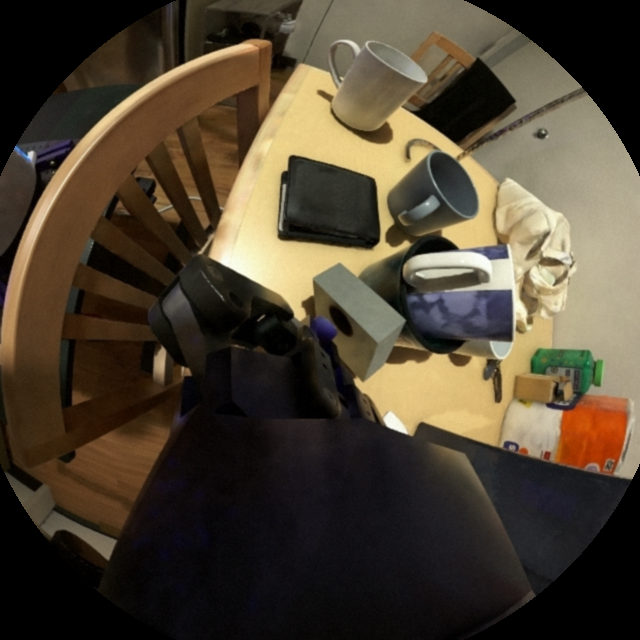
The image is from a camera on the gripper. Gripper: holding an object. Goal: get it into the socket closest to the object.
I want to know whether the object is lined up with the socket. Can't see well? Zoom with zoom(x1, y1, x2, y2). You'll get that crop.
zoom(280, 270, 380, 370)
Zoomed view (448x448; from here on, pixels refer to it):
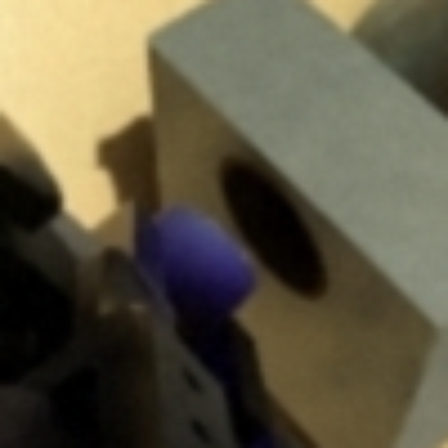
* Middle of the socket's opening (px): (270, 229)
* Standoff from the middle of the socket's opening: 12.5 mm
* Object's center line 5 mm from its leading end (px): (189, 271)
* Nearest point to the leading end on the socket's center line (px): (210, 270)
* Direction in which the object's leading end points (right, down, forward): [0.65, -0.66, 0.38]
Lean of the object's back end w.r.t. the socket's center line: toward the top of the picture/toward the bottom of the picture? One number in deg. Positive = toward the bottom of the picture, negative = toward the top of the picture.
11
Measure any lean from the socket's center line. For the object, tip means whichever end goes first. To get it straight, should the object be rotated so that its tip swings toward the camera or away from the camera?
Toward the camera
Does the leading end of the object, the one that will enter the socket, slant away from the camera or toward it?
away
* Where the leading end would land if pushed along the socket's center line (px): (272, 206)
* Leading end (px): (210, 249)
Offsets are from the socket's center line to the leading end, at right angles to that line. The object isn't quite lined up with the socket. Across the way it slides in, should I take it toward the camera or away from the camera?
away
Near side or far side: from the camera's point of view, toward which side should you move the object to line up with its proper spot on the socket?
Far side
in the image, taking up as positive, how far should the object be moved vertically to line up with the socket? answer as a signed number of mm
-2.8 mm
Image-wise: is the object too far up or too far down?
Too far up
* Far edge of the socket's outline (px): (249, 243)
